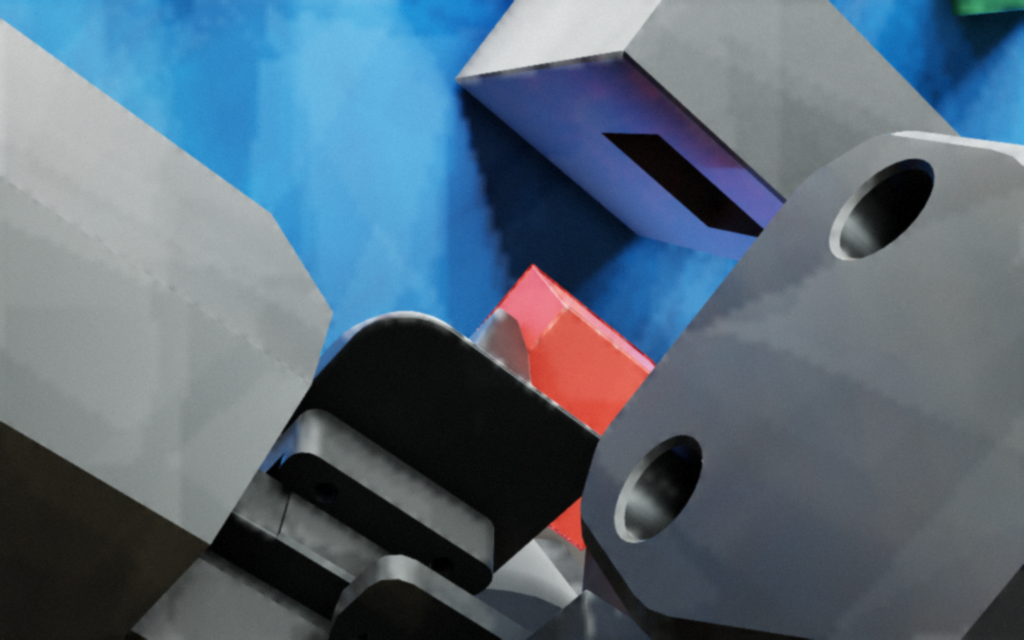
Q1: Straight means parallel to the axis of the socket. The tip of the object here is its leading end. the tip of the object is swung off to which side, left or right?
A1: right
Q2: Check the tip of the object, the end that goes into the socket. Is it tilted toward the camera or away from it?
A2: Toward the camera
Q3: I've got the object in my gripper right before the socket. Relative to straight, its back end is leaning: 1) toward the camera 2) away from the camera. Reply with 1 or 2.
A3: 2
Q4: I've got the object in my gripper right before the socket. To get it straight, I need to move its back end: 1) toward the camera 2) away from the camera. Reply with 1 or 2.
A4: 1
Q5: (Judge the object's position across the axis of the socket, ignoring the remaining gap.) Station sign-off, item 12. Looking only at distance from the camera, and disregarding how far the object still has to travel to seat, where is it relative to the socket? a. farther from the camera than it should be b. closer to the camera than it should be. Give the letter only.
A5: b
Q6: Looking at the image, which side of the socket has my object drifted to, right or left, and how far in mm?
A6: Right, 5.9 mm
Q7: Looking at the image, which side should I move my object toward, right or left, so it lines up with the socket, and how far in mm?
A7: Left, 5.9 mm
